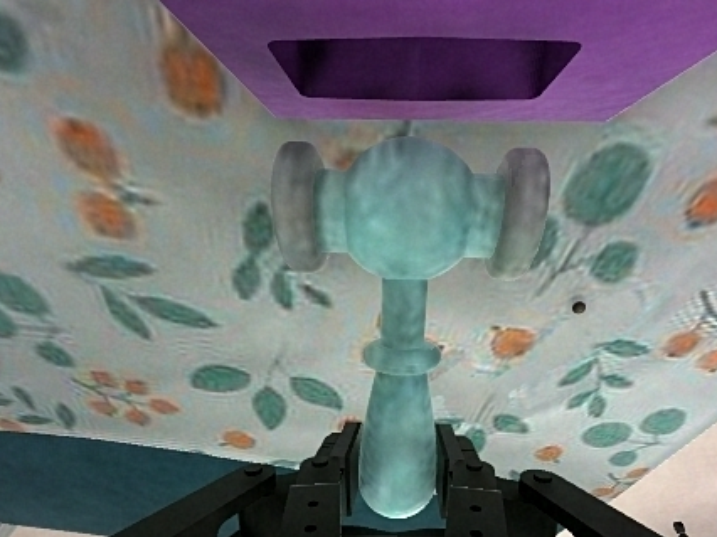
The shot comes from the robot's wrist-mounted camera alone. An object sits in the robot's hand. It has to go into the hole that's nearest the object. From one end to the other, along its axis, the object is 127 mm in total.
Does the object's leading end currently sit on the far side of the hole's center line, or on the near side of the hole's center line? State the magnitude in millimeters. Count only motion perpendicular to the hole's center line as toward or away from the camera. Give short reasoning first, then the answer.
Leading end at [410, 138], hole at [419, 74]
Gap along the axis ≈ 15.1 mm
Pushed straight in, it lands at [413, 67]
Its miss has a component of 6.7 px to the near side
Scale that way ≈ 1.68 px/mm
Offset = 6.7 / 1.68 = 4.0 mm
Answer: near side, 4.0 mm
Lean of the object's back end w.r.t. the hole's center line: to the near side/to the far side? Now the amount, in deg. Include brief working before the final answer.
If it were straight, the object would be seen about 77° from end-on
It's seen about 78° from end-on
Its back end leans 78 - 77 = 1° to the far side, so its leading end points to the near side
Answer: far side, 1°
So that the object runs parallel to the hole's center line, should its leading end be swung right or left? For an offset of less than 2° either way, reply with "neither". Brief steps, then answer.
Leading end at [410, 138]
50 mm back along its center line: [402, 321]
If it were straight, that would be at [403, 322]
The difference has a component of 1.0 px left
At about 3.06 px/mm, that's 1.0 / 3.06 = 0.3 mm
Its back end leans asin(0.3 / 50) = 0° that way
Answer: neither
